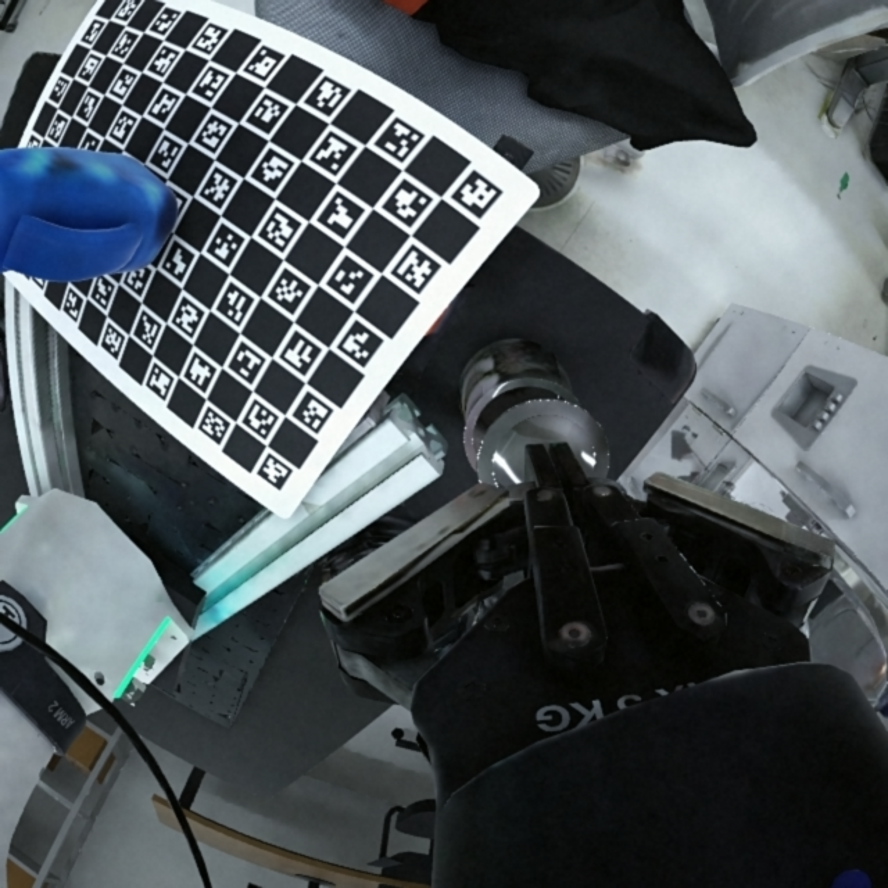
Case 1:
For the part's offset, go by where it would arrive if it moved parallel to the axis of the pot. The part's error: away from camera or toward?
Away from the camera.

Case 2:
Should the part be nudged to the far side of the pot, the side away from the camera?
No

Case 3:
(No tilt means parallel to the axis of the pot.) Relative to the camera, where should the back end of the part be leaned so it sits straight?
Away from the camera

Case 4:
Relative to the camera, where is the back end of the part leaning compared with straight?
Toward the camera

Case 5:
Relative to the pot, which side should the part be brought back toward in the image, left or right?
Left
